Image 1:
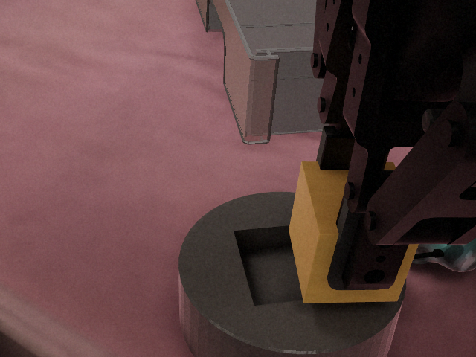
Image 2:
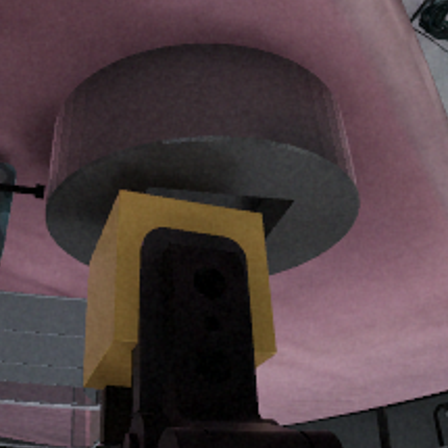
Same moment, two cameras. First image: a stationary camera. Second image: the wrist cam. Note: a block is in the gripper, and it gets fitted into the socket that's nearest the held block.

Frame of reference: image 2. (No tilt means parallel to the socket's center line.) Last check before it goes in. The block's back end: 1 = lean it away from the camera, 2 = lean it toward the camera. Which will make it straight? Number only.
1
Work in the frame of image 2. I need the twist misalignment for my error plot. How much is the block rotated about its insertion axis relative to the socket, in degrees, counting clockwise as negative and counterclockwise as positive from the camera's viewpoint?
-6°
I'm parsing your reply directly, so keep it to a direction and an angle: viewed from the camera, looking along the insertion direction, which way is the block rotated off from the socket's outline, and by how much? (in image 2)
clockwise 6°
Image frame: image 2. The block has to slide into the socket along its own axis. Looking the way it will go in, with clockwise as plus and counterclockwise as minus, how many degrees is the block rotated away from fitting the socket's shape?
+6°
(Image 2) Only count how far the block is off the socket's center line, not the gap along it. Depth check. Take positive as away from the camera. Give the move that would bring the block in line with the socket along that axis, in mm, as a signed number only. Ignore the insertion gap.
+17.8
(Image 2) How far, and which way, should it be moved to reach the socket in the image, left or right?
8.6 mm right
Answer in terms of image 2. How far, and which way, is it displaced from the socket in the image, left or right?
8.6 mm left
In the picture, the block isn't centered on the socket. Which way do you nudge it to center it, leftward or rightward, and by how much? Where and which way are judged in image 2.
Rightward, 8.6 mm
